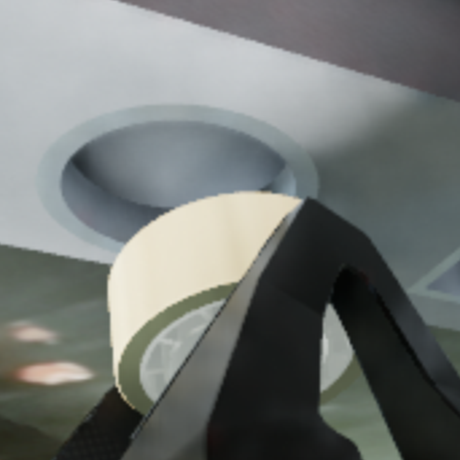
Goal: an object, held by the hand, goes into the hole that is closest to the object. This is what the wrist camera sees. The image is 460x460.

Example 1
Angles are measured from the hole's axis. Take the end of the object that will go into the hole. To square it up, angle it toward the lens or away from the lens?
Toward the lens
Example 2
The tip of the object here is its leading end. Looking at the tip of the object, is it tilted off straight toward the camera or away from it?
Away
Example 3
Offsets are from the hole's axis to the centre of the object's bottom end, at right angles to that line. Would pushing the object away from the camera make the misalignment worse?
No
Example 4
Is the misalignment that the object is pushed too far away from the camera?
No
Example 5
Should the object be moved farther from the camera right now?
Yes
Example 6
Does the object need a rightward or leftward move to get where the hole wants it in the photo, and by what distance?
Leftward, 9.5 mm
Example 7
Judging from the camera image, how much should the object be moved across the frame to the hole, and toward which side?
9.5 mm toward the left
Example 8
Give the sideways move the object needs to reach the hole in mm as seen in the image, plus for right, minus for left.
-9.5 mm
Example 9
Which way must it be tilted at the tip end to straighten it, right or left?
right
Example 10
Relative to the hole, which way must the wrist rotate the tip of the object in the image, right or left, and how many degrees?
Right, 8 degrees
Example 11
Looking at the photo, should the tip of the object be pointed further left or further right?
It should be pointed further right.
